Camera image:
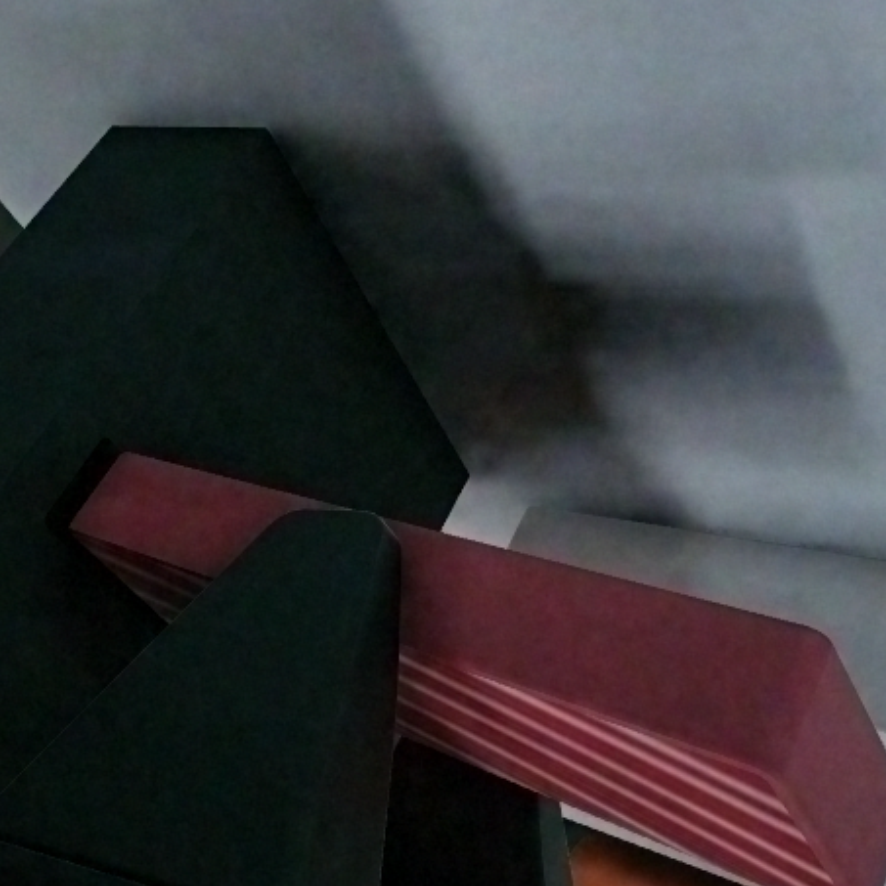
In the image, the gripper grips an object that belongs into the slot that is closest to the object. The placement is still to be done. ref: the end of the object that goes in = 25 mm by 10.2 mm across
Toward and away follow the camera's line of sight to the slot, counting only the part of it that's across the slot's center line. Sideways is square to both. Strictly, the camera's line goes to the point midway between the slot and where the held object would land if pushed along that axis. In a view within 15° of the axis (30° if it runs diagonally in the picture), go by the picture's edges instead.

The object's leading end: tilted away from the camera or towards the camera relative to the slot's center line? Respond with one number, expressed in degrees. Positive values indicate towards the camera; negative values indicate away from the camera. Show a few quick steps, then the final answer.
Leading end at [159, 553]
50 mm back along its center line: [538, 683]
If it were straight, that would be at [569, 686]
The difference has a component of 27.8 px towards the camera
At about 5.34 px/mm, that's 27.8 / 5.34 = 5.2 mm
Its rear end leans asin(5.2 / 50) = 6° that way, so its leading end points away from the camera
So: -6

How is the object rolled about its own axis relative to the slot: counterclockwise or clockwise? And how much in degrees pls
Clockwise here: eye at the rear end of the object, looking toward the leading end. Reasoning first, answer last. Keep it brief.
Across its leading end, its midline runs from [132, 592] to [185, 514]
Matched to the slot, that would run from [131, 592] to [185, 515]
So it's rolled about 1° counterclockwise
So: Counterclockwise, 1°

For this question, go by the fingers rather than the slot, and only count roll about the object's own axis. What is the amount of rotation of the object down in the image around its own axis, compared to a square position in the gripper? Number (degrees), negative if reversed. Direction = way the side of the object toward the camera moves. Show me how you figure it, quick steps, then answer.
Across its leading end, its midline runs from [132, 592] to [185, 514]
Square in the fingers, that would run from [132, 592] to [184, 514]
So it's rolled about 1° up in the image
So: -1

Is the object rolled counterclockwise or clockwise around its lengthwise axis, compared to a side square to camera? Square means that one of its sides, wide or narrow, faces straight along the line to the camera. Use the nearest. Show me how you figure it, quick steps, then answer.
Across its leading end, its midline runs from [132, 592] to [185, 514]
Square to the camera, that would run from [142, 598] to [175, 508]
So it's rolled about 19° clockwise
So: Clockwise
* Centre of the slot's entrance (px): [138, 546]
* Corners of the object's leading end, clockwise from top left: [118, 446], [245, 576], [196, 651], [60, 526]
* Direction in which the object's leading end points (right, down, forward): [-0.72, -0.07, 0.69]
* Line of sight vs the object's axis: 40°
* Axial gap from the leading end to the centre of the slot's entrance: 3.4 mm
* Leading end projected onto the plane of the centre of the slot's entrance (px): [137, 546]
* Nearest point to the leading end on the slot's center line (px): [159, 552]
